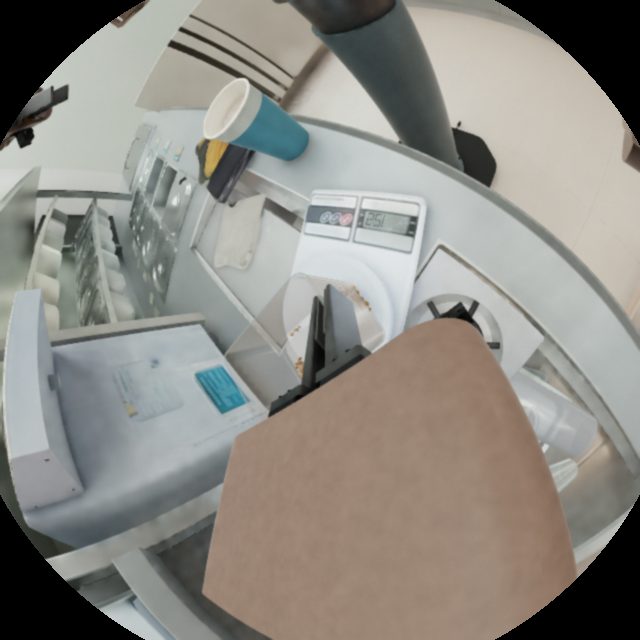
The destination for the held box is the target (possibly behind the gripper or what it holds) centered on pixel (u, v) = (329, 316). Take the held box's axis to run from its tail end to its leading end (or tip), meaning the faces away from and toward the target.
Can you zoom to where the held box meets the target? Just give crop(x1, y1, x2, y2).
crop(140, 110, 450, 420)
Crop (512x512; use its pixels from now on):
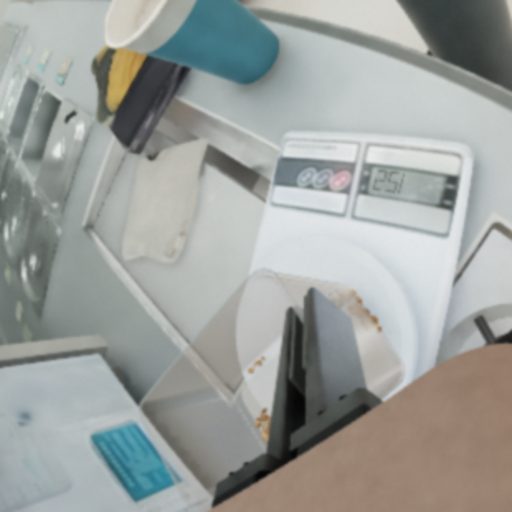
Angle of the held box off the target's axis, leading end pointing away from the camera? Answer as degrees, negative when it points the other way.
0.3
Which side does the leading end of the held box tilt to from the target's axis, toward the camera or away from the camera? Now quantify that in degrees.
away, 0.3°
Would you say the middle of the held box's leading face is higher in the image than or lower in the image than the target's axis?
lower
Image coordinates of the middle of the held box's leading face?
(307, 381)
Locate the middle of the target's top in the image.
(312, 341)
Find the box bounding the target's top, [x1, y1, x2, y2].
[235, 236, 412, 443]
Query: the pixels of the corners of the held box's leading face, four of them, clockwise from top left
(227, 387), (346, 277), (414, 373), (274, 466)
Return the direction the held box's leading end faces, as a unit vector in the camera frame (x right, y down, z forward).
[0.55, -0.12, 0.83]
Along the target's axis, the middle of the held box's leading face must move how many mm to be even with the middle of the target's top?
10.2 mm
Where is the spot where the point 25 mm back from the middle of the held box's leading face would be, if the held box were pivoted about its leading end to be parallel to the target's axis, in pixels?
(285, 389)
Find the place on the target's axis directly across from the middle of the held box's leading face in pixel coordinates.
(304, 343)
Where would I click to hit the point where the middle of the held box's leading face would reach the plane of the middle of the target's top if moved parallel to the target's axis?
(315, 379)
